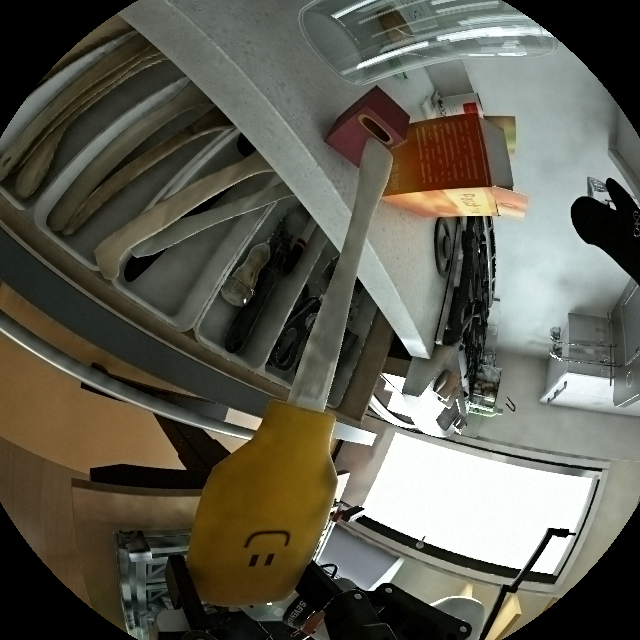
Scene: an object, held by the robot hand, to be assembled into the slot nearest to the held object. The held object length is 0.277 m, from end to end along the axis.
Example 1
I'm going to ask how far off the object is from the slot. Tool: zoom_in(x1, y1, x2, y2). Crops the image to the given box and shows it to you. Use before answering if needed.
zoom_in(310, 80, 480, 250)
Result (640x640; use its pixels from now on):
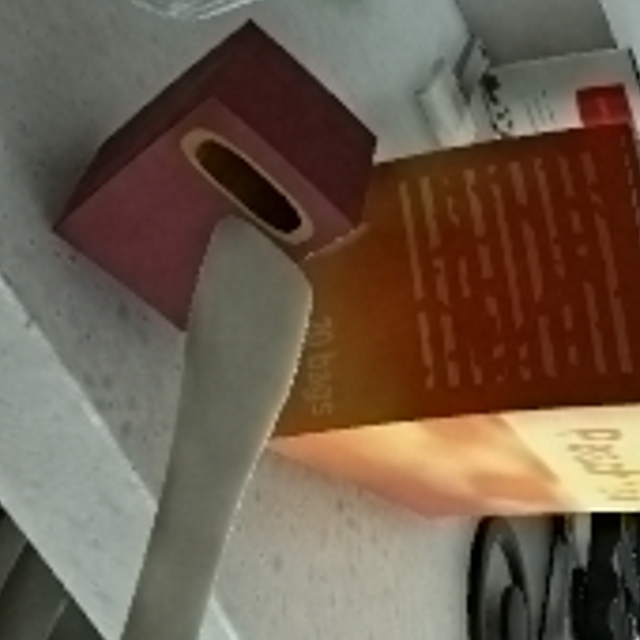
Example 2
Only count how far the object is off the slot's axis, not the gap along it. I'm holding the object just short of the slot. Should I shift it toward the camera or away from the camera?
I should shift it toward the camera.
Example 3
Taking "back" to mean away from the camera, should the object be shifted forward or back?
forward
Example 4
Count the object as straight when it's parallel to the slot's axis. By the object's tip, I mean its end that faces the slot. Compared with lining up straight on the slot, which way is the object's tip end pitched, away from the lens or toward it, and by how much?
Away from the lens, 3°
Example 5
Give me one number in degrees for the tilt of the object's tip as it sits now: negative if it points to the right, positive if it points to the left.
+2°
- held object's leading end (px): (267, 252)
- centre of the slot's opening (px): (249, 186)
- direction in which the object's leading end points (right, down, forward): [0.28, -0.92, 0.26]
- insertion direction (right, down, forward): [0.31, -0.93, 0.20]
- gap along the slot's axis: 8.9 mm
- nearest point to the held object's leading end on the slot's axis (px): (239, 211)
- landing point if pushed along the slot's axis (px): (276, 226)
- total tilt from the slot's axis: 4°
